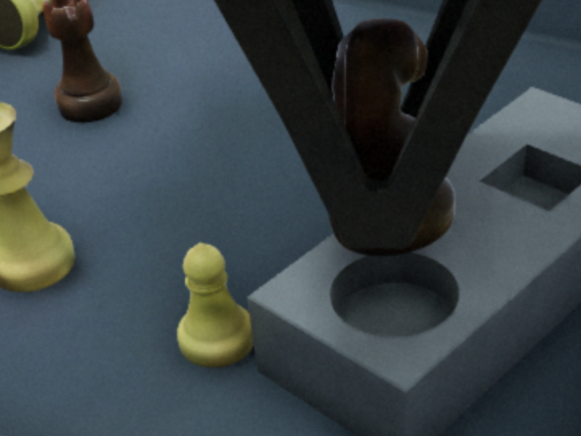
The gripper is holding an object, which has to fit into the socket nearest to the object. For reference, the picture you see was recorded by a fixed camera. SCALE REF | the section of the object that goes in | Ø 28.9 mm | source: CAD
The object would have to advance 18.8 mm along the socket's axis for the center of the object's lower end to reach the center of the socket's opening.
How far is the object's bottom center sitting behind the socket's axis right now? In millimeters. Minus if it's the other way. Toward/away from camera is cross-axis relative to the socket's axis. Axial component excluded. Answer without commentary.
2.9
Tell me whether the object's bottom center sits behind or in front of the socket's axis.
behind
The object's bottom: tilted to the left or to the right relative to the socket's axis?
right
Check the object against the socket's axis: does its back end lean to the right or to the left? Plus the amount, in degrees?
7.4 degrees left
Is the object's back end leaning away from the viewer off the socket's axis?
yes
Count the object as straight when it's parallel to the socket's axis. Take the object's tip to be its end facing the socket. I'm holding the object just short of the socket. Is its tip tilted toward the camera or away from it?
Toward the camera.
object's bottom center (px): (393, 223)
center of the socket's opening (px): (394, 292)
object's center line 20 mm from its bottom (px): (381, 145)
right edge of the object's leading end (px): (455, 214)
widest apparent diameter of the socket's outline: 129 px
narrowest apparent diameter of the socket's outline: 85 px
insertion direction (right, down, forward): [0.10, 0.68, 0.72]
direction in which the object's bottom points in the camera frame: [0.22, 0.74, 0.64]
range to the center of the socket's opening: 24.4 cm
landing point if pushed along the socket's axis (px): (393, 284)
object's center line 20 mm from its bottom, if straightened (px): (393, 149)
